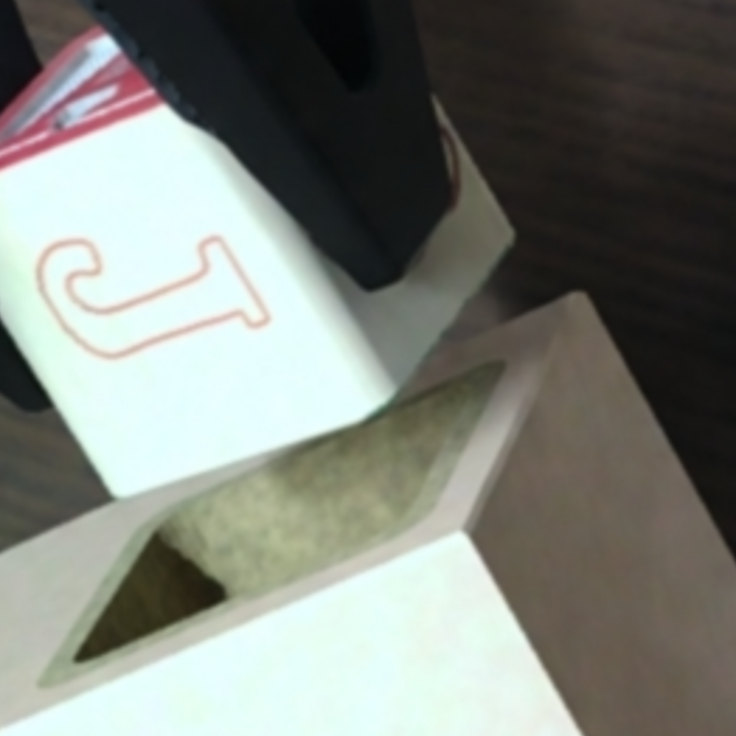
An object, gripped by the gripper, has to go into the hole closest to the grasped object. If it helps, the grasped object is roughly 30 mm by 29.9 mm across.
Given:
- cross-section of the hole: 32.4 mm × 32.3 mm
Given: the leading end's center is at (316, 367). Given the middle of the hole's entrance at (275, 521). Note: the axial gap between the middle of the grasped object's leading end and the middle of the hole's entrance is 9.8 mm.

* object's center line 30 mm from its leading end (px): (130, 64)
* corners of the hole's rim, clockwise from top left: (162, 517), (479, 374), (402, 524), (63, 672)
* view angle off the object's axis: 73°
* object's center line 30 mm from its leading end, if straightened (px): (137, 55)
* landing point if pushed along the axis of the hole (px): (373, 467)
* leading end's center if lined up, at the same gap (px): (217, 421)
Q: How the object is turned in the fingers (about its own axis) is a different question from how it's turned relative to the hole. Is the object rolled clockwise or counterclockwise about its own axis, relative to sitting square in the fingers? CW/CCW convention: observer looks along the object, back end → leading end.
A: clockwise
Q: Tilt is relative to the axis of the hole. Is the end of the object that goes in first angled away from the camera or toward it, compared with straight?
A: away
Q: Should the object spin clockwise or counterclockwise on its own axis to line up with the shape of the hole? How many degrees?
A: counterclockwise, 15°
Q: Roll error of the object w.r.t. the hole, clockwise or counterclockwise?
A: clockwise
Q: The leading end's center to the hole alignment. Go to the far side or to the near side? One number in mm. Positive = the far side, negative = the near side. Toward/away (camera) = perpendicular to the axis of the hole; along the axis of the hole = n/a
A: 0.8
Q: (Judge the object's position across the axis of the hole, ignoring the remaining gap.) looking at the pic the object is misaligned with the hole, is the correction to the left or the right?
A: to the left
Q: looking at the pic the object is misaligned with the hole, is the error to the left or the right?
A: to the right
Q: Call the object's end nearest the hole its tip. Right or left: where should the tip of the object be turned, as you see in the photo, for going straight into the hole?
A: left
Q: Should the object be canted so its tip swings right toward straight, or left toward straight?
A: Left
